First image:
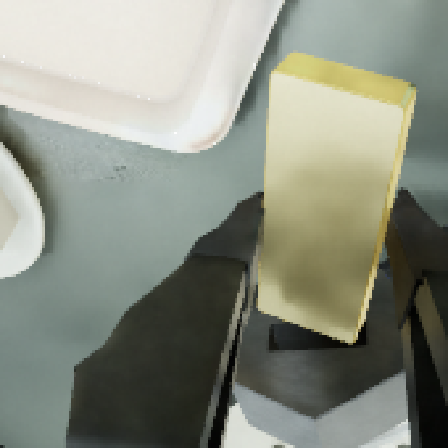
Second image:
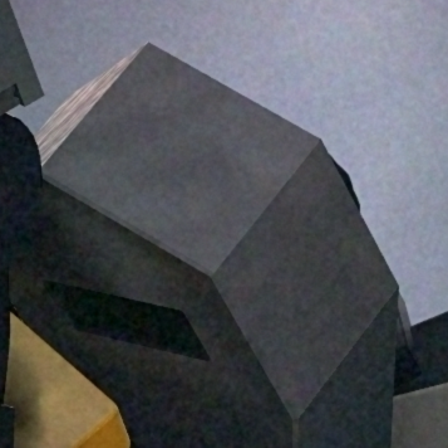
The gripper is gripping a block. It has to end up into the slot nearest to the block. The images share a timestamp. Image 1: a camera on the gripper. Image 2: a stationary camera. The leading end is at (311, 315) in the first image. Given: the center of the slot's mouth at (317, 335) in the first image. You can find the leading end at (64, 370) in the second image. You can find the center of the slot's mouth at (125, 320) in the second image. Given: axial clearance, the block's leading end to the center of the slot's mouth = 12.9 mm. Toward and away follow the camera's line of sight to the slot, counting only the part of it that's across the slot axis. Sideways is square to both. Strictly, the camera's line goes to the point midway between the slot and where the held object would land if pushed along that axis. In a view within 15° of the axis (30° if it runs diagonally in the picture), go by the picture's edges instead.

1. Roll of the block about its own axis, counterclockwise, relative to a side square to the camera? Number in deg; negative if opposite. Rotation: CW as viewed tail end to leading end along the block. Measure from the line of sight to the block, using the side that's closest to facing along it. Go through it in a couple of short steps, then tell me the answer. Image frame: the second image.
Across its leading end, its midline runs from (3, 316) to (128, 426)
Square to the camera, that would run from (0, 294) to (129, 446)
So it's rolled about 34° counterclockwise
Final answer: 34
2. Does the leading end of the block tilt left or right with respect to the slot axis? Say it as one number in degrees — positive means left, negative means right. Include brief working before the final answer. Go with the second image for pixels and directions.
Leading end at (64, 370)
10 mm back along its center line: (12, 414)
If it were straight, that would be at (24, 420)
The difference has a component of 12.6 px left
At about 6.99 px/mm, that's 12.6 / 6.99 = 1.8 mm
Its tail end leans asin(1.8 / 10) = 10° that way, so its leading end points right
Final answer: -10
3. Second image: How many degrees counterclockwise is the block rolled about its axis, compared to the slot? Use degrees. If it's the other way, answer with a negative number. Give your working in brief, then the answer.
Across its leading end, its midline runs from (3, 316) to (128, 426)
Matched to the slot, that would run from (13, 337) to (118, 405)
So it's rolled about 19° clockwise
Final answer: -19
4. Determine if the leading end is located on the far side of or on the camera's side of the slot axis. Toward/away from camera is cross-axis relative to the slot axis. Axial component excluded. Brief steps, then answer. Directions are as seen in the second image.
The second image: leading end at (64, 370), slot at (125, 320)
The first image: leading end at (311, 315), slot at (317, 335)
Let g be the gap along the axis, d the offset away from the second image's camera, and s the offset to the right in the second image
s ≈ -2.2 mm
In the second image it looks 11.1 mm out along the axis: 0.91 g + 0.42 d = 11.1
In the first image it looks -0.3 mm across the axis (right is positive): 0.89 d - 0.45 s = -0.3
Solving: g = 12.9 mm, d = -1.4 mm
Final answer: camera's side
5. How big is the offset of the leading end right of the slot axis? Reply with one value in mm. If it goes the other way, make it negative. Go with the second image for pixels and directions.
-2.2
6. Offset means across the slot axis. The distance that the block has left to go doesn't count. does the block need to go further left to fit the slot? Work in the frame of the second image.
no
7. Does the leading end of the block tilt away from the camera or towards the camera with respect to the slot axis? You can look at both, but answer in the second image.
towards
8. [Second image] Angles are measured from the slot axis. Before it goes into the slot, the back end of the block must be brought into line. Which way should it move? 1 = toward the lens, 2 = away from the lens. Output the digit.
1
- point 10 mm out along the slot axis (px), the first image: (312, 314)
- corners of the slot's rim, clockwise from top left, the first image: (270, 324), (366, 317), (367, 345), (267, 352)
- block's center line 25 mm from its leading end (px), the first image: (319, 255)
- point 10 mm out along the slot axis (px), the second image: (85, 368)
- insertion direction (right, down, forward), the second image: [0.55, -0.68, 0.48]
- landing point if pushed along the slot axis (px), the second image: (116, 307)
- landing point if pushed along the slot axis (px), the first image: (318, 342)
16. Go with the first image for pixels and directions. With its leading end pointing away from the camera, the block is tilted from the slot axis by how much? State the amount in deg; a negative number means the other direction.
5
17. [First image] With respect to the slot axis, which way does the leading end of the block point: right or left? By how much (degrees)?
14° left
